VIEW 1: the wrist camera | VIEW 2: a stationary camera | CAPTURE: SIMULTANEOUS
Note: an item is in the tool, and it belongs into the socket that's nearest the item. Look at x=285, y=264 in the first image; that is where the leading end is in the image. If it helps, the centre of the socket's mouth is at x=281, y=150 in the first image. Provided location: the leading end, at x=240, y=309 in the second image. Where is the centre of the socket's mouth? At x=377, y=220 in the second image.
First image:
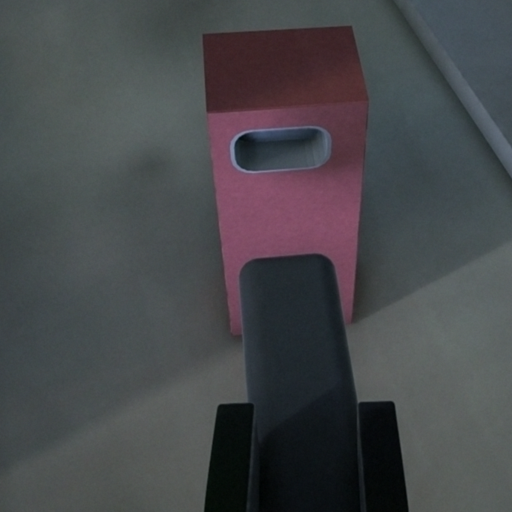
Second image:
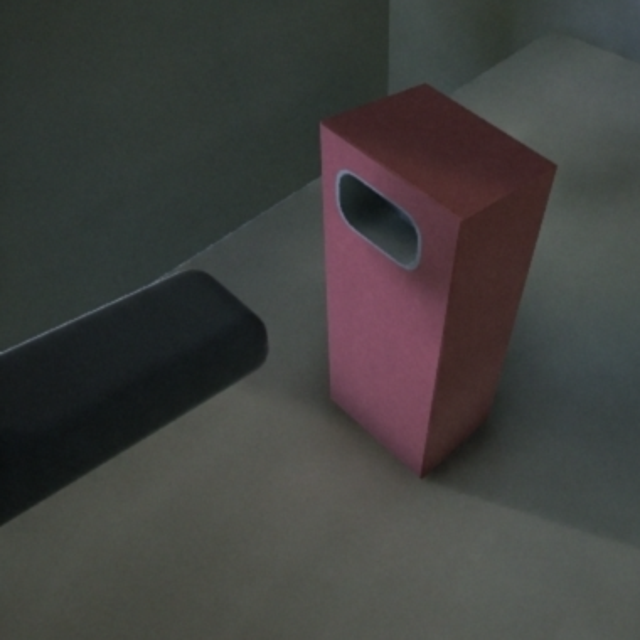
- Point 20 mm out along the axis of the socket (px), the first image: x=288, y=205
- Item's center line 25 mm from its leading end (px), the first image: x=296, y=349
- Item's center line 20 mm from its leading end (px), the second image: x=138, y=363
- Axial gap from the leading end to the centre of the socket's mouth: 33.2 mm
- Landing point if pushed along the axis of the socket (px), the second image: x=370, y=239
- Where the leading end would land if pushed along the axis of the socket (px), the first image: x=274, y=168
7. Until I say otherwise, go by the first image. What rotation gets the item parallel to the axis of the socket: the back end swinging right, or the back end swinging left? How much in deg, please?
0°
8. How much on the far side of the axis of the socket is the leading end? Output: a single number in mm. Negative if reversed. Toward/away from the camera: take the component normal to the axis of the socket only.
7.0
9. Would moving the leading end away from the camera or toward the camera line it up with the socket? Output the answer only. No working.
Toward
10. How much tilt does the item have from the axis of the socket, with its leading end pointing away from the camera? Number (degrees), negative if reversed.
1
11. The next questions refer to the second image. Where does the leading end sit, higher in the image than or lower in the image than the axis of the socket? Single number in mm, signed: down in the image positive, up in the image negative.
3.1
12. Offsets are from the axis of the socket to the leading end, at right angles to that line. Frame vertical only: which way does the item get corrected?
Toward the top
